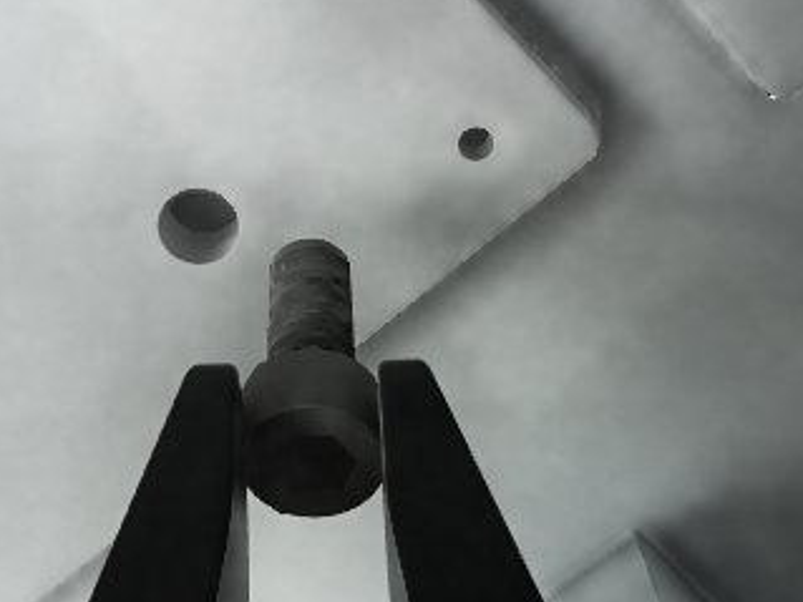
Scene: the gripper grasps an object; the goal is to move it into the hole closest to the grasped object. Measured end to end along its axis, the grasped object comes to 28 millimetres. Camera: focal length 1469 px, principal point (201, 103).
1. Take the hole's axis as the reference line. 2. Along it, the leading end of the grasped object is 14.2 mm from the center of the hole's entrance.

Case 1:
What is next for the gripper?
Swing the object's tail end 2.1° left and 12.2° closer to the camera, pivoting on its leading end. Move the object 12.2 mm left and 2.7 mm farther from the camera. Then guide it straight in.
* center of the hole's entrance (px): (198, 226)
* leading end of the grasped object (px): (309, 268)
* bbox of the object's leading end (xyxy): [269, 235, 349, 300]
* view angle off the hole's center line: 22.4°
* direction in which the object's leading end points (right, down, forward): [0.06, -0.49, 0.87]
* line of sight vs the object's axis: 35.8°
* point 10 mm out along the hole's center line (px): (191, 262)
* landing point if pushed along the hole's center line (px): (310, 216)
